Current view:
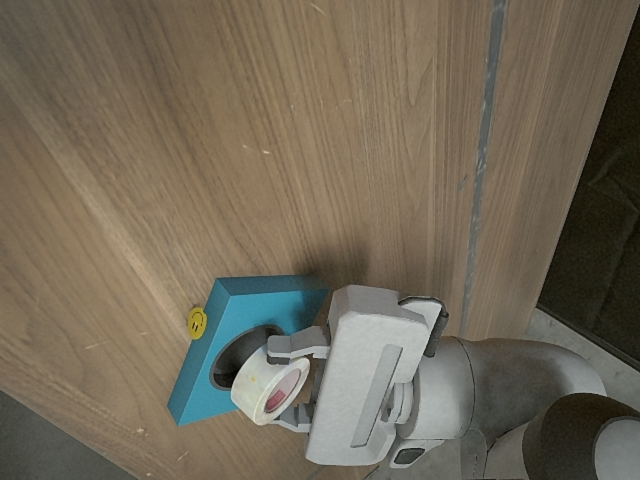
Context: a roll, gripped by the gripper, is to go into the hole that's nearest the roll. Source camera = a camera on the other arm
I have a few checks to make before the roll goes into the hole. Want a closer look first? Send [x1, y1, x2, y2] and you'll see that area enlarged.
[190, 300, 320, 430]
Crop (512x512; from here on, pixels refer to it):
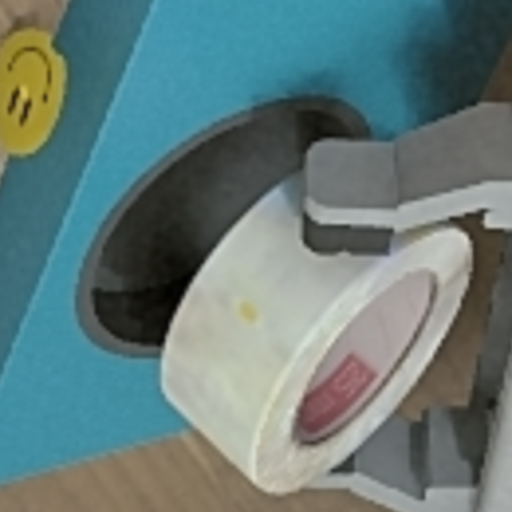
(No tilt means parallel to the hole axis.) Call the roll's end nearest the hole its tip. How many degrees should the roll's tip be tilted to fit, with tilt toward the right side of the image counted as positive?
11°
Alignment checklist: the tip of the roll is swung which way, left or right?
left
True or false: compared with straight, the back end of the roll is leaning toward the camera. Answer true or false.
false
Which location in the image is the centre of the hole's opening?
[230, 231]
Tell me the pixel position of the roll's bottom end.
[272, 280]
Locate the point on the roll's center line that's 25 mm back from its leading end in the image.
[354, 351]
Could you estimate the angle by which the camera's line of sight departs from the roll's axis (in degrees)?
66°
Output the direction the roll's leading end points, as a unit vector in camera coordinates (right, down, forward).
[-0.75, -0.47, 0.45]
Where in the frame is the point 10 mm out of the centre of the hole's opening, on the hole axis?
[253, 262]
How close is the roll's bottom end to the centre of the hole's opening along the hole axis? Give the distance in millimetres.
16.3 mm
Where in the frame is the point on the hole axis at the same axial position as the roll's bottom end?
[268, 282]
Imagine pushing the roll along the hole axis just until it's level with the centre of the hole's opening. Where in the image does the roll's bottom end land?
[234, 229]
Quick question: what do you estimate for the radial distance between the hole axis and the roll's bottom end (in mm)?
1.1 mm
